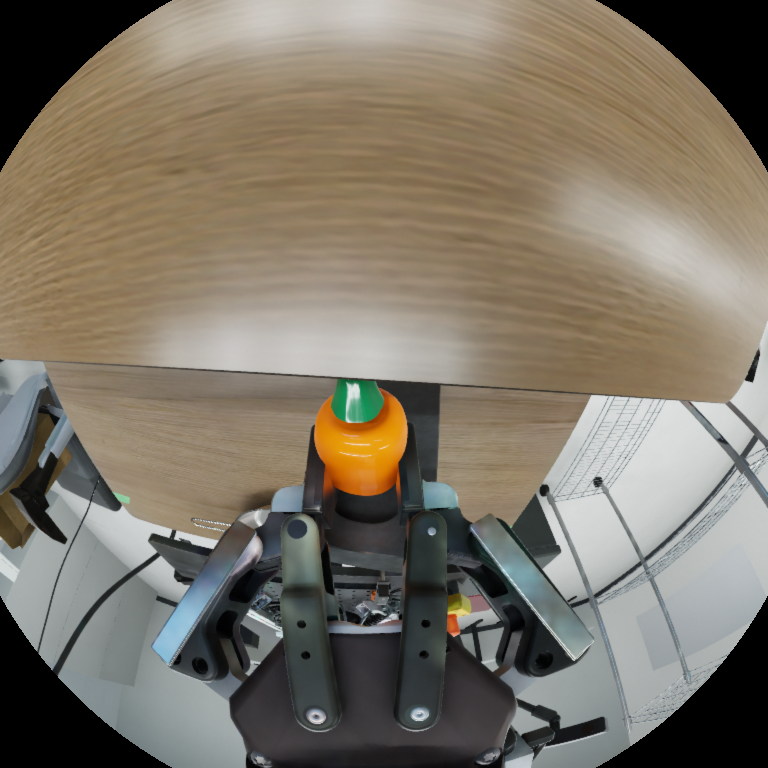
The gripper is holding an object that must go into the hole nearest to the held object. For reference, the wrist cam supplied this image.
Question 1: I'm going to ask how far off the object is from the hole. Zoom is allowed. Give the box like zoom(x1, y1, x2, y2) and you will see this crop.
zoom(220, 330, 490, 600)
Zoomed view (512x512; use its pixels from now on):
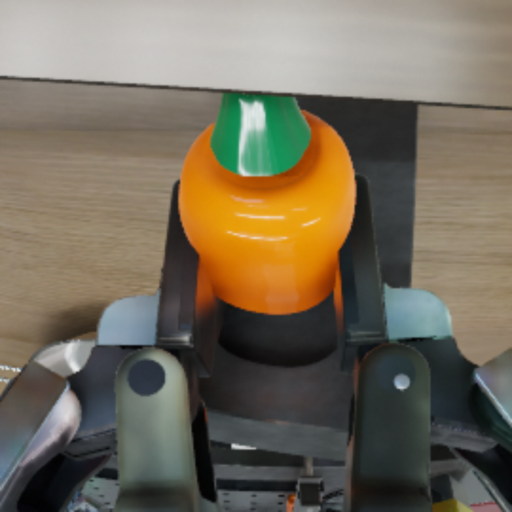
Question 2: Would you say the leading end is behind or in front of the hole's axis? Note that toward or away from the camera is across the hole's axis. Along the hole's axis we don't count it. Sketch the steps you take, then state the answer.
Leading end at (272, 253), hole at (281, 308)
Gap along the axis ≈ 24.8 mm
Pushed straight in, it lands at (281, 317)
Its miss has a component of 8.9 px toward the viewer
Scale that way ≈ 3.13 px/mm
Offset = 8.9 / 3.13 = 2.8 mm
Answer: In front
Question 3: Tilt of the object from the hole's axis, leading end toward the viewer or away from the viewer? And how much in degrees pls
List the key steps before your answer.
If it were straight, the object would be seen about 42° from end-on
It's seen about 31° from end-on
Its tail end leans 42 - 31 = 11° toward the viewer, so its leading end points away from the viewer
Answer: 11° away
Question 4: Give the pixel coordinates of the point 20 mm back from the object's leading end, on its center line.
(265, 201)
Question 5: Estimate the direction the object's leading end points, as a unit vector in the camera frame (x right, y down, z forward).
[0.01, 0.71, 0.70]
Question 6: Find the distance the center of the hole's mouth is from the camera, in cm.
14.9 cm
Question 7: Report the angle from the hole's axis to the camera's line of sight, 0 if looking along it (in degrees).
37
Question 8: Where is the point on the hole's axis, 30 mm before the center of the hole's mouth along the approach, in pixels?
(271, 227)
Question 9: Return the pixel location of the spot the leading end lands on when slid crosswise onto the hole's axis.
(273, 244)
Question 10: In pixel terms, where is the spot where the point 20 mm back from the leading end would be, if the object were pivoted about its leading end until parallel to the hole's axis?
(264, 186)
